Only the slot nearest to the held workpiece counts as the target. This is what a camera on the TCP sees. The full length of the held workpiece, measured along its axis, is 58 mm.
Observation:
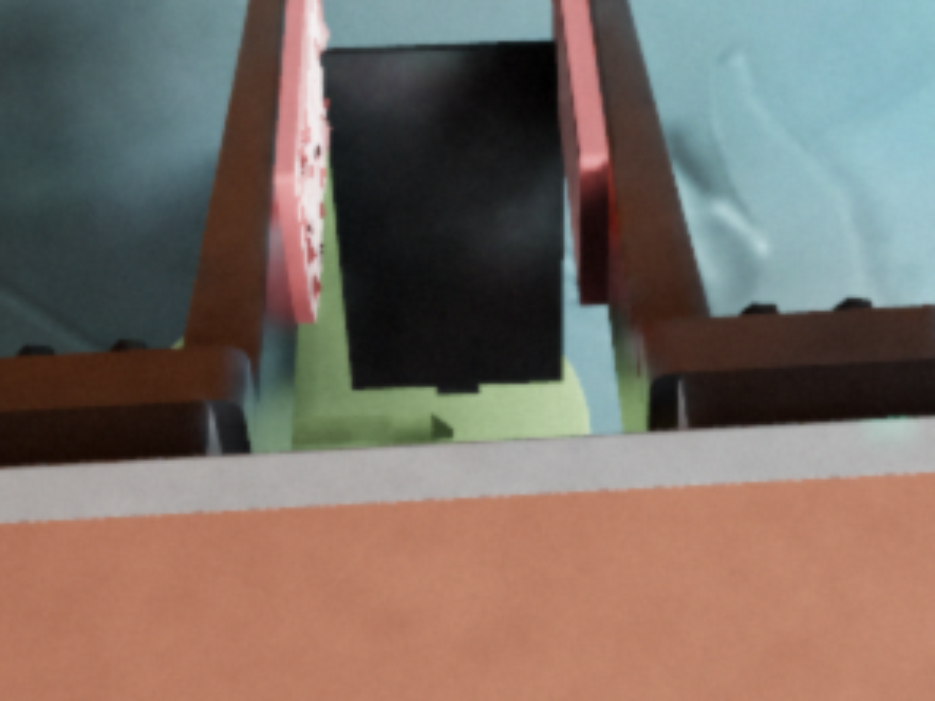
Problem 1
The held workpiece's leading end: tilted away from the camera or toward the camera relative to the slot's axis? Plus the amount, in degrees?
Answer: toward, 3°
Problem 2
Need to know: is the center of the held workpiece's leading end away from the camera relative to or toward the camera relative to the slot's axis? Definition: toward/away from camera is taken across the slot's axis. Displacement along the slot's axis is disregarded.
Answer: toward
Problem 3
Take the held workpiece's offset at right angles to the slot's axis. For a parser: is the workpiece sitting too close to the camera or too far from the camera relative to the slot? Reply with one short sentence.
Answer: It is too close to the camera.
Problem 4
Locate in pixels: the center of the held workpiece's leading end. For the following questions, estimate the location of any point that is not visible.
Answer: (458, 390)
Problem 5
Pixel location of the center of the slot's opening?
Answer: (355, 428)
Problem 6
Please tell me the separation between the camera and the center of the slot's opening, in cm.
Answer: 28.7 cm
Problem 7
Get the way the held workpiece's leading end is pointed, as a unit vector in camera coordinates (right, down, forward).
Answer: [0.03, 0.79, 0.61]
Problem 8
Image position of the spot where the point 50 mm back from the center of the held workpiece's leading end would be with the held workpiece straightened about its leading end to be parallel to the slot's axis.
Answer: (444, 104)
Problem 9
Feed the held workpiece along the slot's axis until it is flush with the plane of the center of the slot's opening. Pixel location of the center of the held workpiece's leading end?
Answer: (464, 527)
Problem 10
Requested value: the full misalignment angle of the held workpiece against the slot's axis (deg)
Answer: 3°
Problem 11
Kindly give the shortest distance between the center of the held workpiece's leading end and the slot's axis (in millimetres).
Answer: 25.9 mm
